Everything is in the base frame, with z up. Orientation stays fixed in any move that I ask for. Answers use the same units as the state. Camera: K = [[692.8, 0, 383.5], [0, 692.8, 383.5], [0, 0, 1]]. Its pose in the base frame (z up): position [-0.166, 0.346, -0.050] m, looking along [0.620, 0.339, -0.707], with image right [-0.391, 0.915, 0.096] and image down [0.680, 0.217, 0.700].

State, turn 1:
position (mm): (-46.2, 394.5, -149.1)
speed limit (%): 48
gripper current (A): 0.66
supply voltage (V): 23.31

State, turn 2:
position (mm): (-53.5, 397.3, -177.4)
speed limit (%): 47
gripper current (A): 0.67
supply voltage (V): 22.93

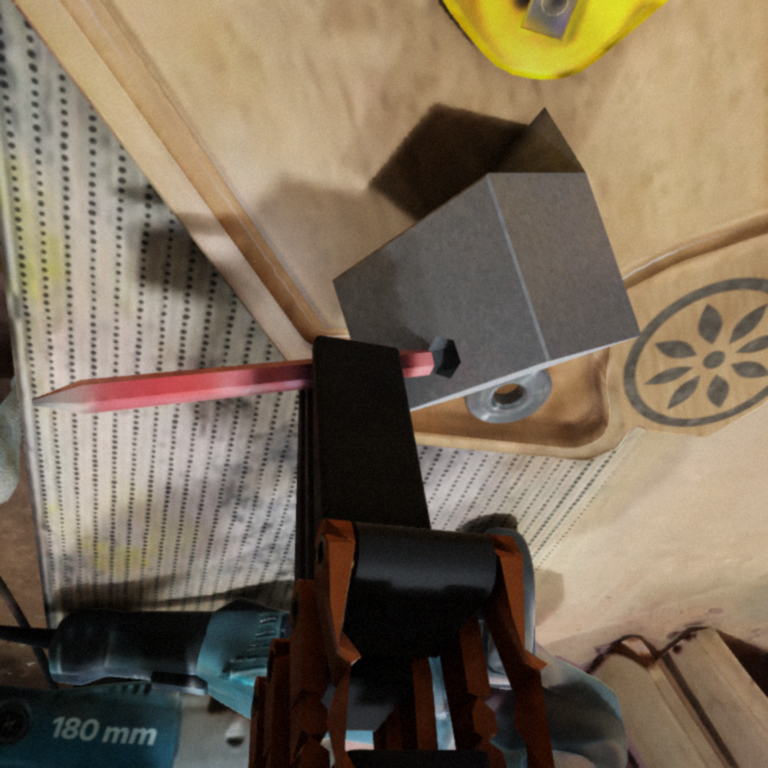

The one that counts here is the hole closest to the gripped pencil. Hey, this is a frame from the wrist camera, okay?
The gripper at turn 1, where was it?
(-46.2, 394.5, -149.1)

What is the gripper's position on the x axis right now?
-53.5 mm
